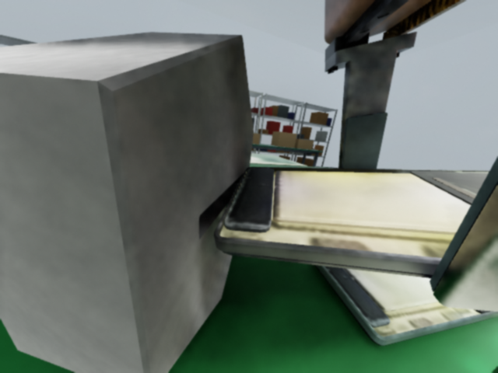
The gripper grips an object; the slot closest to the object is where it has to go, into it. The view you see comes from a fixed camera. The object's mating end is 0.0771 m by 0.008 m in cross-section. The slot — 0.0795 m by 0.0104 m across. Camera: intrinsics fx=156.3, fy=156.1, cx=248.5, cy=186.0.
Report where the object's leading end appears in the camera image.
[235, 195]
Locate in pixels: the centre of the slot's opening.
[230, 193]
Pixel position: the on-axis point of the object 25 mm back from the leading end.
[278, 197]
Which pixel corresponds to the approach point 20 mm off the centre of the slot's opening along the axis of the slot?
[262, 199]
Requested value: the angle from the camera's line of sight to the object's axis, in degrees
76
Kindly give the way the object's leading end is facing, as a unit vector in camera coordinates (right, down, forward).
[-0.99, -0.04, 0.17]
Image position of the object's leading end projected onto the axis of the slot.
[236, 194]
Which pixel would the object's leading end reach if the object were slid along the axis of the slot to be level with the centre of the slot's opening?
[229, 194]
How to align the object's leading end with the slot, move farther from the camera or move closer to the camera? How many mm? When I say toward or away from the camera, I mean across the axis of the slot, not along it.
Unclear from this view: probably between 1.0 mm closer and 10.0 mm farther. A closer look or another angle would help.
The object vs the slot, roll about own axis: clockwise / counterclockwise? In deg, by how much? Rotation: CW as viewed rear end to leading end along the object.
11 degrees counterclockwise
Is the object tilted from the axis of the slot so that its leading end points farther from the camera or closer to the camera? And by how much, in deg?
3 degrees farther
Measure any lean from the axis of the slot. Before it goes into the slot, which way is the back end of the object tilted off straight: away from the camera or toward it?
The back end is tilted 3° toward the camera.
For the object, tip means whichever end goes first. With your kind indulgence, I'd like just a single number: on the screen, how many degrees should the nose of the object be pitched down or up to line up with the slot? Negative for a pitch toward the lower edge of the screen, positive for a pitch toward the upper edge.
+7°
